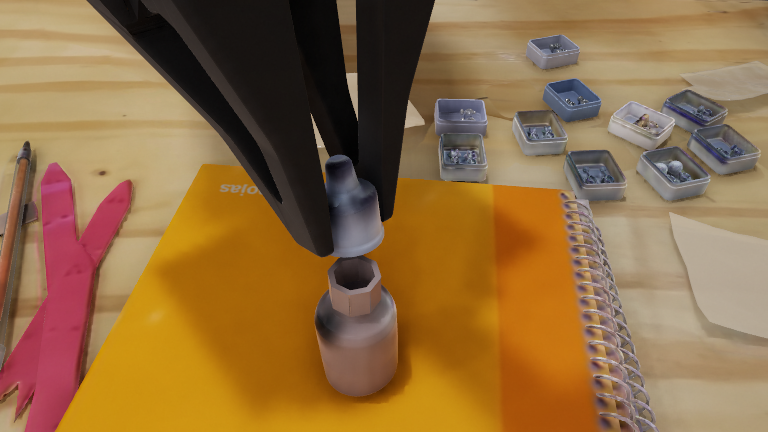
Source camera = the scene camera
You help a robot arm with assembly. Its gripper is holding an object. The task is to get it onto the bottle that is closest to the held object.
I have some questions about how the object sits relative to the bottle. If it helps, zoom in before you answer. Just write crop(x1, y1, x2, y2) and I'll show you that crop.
crop(260, 120, 490, 350)
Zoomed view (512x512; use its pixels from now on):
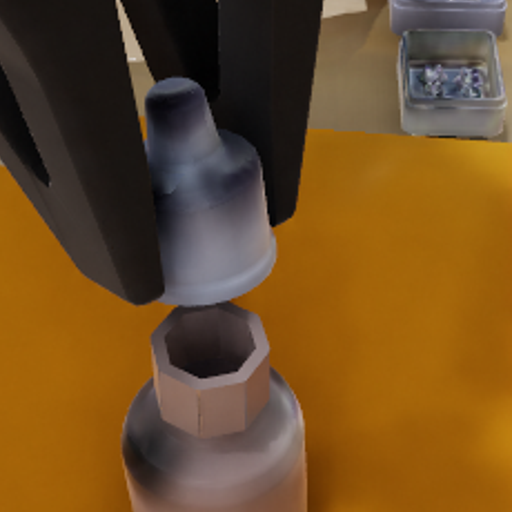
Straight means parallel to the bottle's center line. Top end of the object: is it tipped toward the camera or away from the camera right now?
away
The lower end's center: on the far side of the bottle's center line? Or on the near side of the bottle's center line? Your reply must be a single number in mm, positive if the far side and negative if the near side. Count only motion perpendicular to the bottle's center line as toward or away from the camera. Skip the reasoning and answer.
10.5
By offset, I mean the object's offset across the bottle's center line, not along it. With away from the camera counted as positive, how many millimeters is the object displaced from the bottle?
10.5 mm
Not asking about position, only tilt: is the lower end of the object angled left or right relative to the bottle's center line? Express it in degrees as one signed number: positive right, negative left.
6
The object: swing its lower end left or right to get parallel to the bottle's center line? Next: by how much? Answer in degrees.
left, 6°
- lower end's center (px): [201, 261]
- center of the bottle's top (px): [210, 342]
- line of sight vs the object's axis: 54°
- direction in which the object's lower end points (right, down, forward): [0.10, 0.82, 0.56]
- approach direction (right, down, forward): [-0.01, 0.72, 0.69]
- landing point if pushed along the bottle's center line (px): [202, 271]
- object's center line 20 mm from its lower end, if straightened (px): [195, 121]
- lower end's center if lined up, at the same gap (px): [209, 332]
